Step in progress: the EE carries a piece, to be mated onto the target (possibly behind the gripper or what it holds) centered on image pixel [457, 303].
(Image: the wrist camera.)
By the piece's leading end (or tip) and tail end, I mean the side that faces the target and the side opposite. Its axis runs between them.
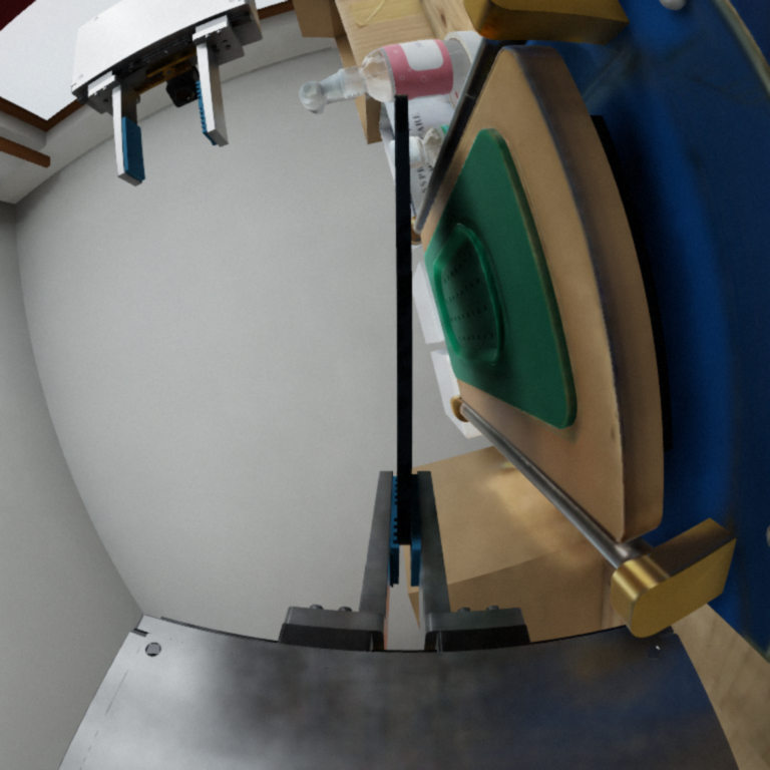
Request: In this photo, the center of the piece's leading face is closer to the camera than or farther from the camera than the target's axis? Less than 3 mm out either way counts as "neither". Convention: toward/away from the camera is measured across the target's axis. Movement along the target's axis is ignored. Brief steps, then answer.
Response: Leading end at (410, 317), target at (457, 303)
Gap along the axis ≈ 23.6 mm
Pushed straight on, it lands at (465, 303)
Its miss has a component of 7.7 px closer to the camera
Scale that way ≈ 0.5 px/mm
Offset = 7.7 / 0.5 = 15.4 mm
=> closer

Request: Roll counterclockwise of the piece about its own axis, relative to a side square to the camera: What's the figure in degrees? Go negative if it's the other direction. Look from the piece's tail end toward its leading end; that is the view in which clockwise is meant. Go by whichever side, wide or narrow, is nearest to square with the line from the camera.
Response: 3

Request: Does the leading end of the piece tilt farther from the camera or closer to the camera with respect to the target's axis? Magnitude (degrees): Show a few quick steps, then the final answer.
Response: If it were straight, the piece would be seen about 85° from end-on
It's seen about 89° from end-on
Its tail end leans 89 - 85 = 4° farther from the camera, so its leading end points closer to the camera
=> 4° closer

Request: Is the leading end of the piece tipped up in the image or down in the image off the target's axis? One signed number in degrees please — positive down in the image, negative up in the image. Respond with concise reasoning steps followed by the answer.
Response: Leading end at (410, 317)
10 mm back along its center line: (385, 317)
If it were straight, that would be at (385, 323)
The difference has a component of 6.1 px up in the image
At about 2.49 px/mm, that's 6.1 / 2.49 = 2.4 mm
Its tail end leans asin(2.4 / 10) = 14° that way, so its leading end points down in the image
=> 14

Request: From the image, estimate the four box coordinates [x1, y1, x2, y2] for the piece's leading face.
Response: [406, 86, 410, 552]

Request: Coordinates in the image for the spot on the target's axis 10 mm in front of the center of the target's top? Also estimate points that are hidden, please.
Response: (436, 308)

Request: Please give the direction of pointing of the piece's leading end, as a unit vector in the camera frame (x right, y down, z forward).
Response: [1.00, 0.00, -0.05]

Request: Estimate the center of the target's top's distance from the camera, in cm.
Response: 17.6 cm

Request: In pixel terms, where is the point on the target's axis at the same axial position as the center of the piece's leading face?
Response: (406, 315)
